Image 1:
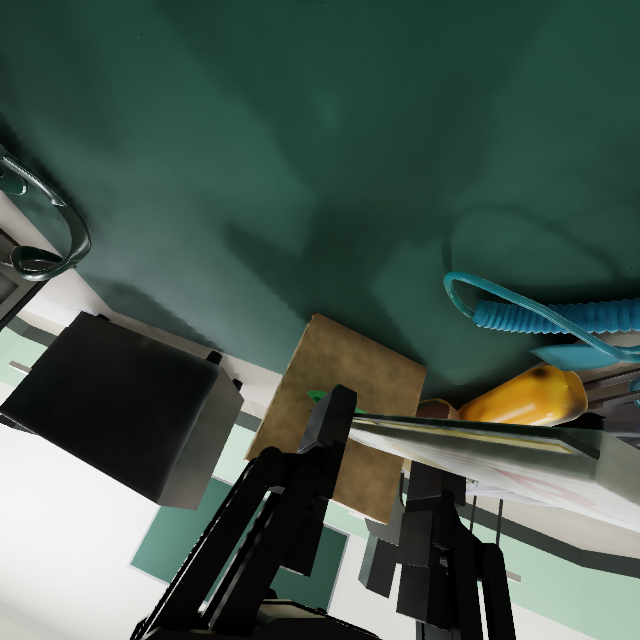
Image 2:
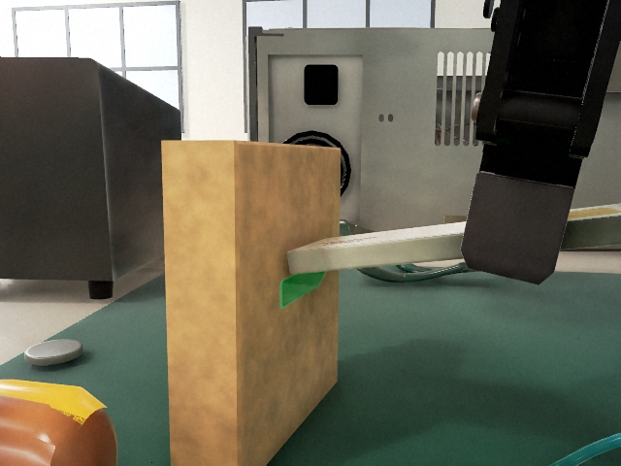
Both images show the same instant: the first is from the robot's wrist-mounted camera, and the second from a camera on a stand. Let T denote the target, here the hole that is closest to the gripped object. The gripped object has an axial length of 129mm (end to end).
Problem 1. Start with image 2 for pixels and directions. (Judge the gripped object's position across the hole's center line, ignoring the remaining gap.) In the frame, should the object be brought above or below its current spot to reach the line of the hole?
Below

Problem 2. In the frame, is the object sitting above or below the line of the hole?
Above

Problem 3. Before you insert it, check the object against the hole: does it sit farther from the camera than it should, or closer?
Closer

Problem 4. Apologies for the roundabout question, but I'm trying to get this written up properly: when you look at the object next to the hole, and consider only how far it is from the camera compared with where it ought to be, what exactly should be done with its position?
Move it farther from the camera

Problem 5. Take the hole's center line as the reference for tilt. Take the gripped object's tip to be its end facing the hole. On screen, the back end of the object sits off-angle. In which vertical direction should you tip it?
Down

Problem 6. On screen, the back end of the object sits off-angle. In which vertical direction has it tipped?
Up

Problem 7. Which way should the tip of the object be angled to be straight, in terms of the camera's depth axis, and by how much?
Toward the camera, 4°

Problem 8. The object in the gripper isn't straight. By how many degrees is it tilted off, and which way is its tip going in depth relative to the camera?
4°, tip away from the camera
